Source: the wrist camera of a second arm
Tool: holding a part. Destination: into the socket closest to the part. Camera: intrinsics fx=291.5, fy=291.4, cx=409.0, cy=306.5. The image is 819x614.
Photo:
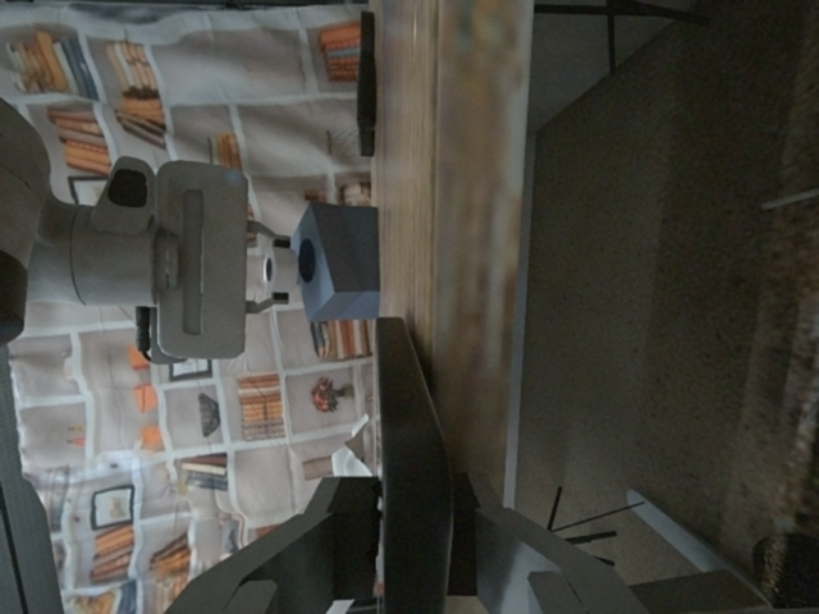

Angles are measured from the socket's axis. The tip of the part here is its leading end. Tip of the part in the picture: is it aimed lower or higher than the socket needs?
lower
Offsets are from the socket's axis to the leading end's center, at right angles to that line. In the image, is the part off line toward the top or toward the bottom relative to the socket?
Toward the bottom
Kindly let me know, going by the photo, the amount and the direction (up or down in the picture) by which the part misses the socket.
Down, 12.5 mm
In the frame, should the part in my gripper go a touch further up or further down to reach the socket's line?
up
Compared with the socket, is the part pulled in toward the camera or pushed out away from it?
Pushed out
